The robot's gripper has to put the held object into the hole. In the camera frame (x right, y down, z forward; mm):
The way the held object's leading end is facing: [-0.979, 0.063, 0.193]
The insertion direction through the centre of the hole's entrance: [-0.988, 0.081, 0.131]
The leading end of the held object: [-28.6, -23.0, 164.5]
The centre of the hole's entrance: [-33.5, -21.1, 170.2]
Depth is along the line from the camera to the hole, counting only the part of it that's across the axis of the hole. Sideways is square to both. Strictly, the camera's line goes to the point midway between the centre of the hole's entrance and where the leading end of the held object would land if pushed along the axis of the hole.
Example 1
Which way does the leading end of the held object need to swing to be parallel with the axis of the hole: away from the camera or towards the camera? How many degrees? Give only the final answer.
Towards, 4°
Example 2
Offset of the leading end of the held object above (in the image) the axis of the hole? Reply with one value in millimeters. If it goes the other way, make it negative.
2.3
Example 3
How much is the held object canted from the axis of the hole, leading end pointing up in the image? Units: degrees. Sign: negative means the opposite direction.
0
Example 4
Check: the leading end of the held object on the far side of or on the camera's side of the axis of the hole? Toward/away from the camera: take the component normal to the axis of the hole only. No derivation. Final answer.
Camera's side
